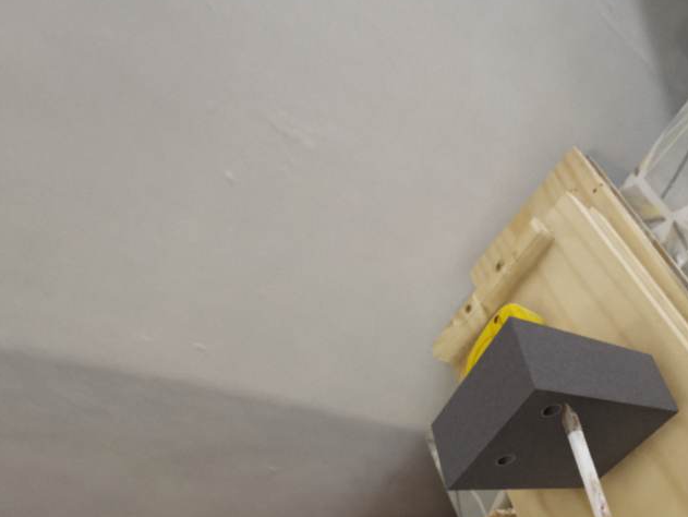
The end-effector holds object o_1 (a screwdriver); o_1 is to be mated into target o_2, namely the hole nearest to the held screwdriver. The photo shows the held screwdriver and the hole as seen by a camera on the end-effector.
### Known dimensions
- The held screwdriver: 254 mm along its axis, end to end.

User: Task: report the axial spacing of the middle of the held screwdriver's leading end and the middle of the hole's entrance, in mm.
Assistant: 4.7
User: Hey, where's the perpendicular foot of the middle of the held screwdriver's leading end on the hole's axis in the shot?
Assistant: [555, 420]
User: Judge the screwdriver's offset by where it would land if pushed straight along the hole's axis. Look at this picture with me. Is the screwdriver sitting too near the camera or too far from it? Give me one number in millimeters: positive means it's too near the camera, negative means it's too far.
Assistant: +8.4 mm
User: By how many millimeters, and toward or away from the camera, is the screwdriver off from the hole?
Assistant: 8.4 mm toward the camera.
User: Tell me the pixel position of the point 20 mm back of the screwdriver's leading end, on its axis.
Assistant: [582, 451]
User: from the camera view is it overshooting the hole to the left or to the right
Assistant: to the right
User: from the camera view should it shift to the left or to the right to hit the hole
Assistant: to the left
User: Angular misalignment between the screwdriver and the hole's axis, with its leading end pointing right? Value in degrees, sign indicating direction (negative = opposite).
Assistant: 1
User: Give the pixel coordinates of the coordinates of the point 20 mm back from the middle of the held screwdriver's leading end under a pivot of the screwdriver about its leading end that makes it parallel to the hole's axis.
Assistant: [583, 453]
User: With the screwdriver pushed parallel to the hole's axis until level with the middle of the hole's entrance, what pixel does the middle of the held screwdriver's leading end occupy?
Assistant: [560, 394]
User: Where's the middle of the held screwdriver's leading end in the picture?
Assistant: [565, 404]
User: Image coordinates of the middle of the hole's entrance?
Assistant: [551, 410]
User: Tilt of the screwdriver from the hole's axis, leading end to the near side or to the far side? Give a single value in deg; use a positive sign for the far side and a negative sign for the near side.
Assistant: 4
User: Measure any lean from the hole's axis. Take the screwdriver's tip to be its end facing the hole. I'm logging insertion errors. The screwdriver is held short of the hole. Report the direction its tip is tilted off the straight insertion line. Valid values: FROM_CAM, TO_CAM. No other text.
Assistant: FROM_CAM
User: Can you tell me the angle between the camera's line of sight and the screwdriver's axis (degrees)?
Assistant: 55
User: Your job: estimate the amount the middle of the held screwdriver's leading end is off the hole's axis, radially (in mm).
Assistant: 9.8
